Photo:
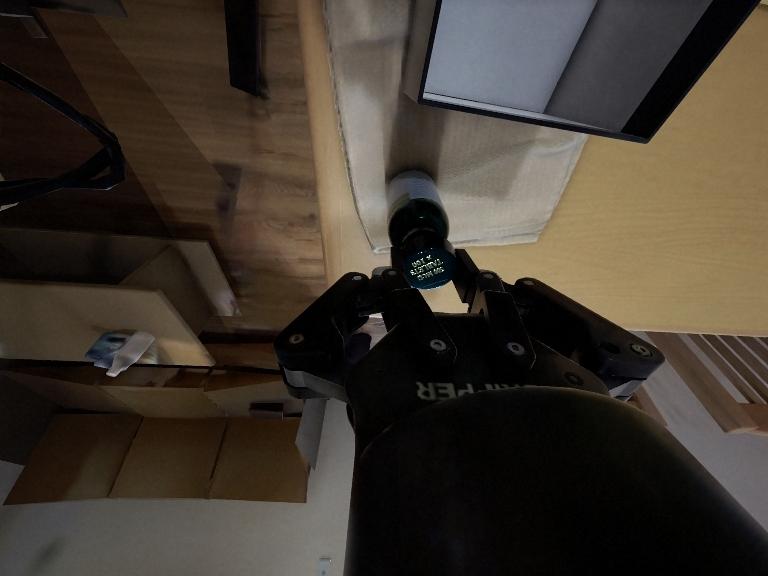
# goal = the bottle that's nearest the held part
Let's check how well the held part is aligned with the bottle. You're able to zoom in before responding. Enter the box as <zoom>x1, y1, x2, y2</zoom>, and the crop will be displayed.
<zoom>370, 200, 470, 300</zoom>
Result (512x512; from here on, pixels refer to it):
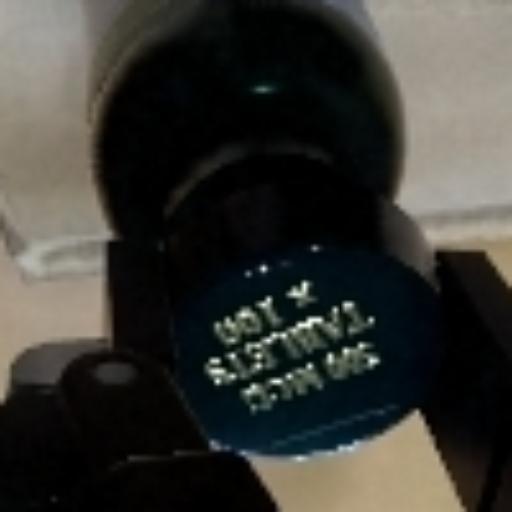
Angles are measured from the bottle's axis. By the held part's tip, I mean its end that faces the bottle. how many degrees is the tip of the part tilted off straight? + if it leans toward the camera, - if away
+5°
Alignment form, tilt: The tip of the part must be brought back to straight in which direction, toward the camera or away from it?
The tip must be brought back 5° away from the camera.
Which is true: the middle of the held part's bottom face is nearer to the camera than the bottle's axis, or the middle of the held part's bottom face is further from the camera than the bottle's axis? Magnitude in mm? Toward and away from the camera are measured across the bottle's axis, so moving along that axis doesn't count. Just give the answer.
3.4 mm further
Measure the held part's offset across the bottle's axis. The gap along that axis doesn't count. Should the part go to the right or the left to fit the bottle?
It should go to the left.
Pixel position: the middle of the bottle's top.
[267, 249]
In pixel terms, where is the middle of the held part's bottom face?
[289, 295]
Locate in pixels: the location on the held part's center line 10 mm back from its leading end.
[295, 344]
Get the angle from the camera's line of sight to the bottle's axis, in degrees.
34
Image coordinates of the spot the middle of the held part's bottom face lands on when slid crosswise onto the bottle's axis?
[273, 278]
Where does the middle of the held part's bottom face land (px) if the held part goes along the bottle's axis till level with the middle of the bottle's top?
[282, 265]
